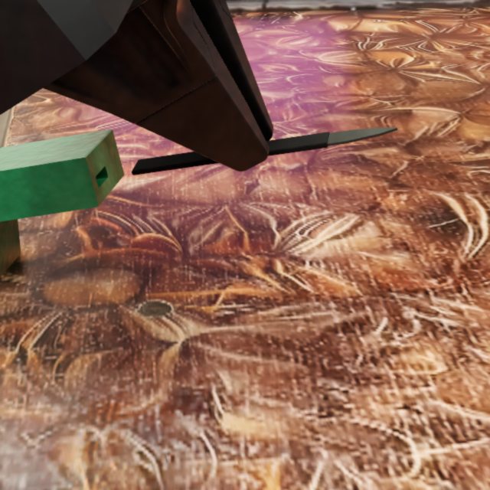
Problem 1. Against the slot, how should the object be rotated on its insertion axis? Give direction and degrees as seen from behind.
Clockwise 7°

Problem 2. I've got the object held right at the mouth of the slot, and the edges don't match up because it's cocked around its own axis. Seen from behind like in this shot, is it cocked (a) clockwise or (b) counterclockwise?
b

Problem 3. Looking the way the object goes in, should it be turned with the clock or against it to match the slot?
With it

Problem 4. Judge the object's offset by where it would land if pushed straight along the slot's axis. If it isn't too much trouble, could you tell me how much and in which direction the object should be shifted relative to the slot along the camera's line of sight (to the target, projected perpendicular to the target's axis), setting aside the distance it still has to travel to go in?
2 mm toward the camera

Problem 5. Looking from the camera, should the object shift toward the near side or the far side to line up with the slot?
Near side

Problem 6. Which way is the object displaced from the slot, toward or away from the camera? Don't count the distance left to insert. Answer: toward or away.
away

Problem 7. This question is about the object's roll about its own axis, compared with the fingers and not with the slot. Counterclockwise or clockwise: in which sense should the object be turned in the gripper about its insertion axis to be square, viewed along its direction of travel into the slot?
Counterclockwise

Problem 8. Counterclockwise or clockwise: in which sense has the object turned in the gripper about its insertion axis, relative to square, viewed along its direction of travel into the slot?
Clockwise

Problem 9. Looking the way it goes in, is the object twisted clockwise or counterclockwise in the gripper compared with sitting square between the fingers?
It's twisted clockwise in the gripper.

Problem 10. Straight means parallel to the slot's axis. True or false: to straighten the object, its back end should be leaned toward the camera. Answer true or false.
false

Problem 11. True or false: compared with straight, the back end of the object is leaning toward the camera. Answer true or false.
true

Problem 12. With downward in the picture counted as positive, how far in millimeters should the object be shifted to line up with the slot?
+1 mm
